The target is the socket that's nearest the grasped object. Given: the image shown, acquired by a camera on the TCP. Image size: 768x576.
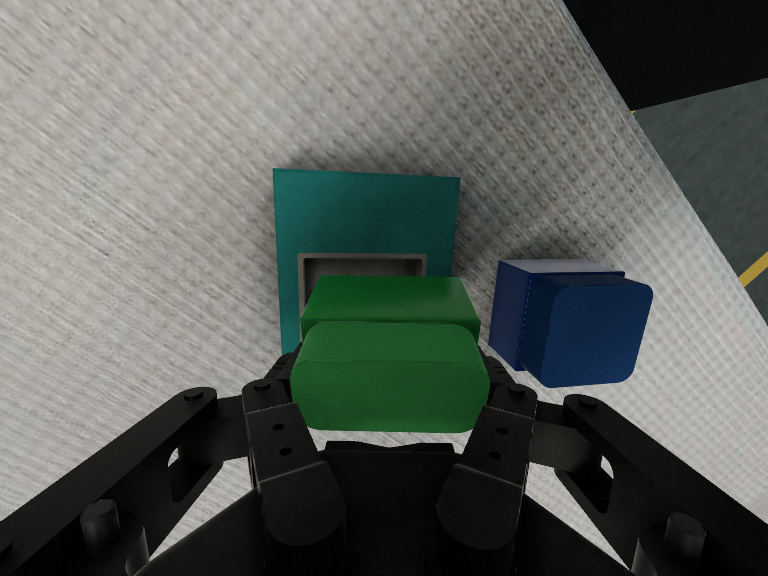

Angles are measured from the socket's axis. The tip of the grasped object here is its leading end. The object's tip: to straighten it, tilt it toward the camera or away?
Away, by 5°.
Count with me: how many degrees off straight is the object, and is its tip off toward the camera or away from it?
5 degrees, toward the camera.
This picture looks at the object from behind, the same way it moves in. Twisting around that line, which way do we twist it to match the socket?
Clockwise.
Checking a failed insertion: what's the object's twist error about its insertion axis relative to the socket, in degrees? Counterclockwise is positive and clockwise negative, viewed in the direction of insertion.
2°
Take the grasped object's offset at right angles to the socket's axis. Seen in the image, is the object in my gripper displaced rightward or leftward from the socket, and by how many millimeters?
Rightward, 8.9 mm
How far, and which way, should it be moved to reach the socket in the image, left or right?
8.9 mm left
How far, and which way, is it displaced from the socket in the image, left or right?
8.9 mm right
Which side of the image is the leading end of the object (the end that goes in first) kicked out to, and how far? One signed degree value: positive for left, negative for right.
-13°
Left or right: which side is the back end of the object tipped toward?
Left
